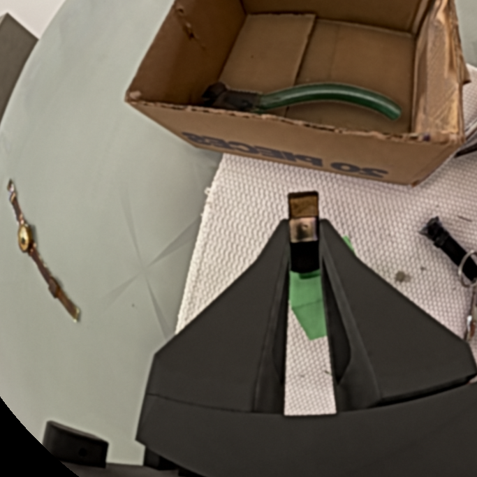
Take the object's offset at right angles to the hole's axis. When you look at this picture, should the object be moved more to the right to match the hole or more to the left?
right
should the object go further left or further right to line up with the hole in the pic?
further right
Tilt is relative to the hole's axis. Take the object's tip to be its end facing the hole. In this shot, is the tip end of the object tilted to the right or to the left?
It's tilted to the left.
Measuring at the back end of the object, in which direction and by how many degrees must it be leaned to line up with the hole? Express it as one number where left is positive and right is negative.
+14.2°
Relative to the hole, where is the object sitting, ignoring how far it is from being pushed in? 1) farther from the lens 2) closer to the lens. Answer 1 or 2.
2
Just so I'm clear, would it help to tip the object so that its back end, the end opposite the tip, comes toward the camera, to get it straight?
No
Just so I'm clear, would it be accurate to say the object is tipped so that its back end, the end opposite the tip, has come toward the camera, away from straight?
Yes
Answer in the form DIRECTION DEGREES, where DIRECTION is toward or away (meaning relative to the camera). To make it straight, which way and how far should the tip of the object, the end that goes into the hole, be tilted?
toward 4.7
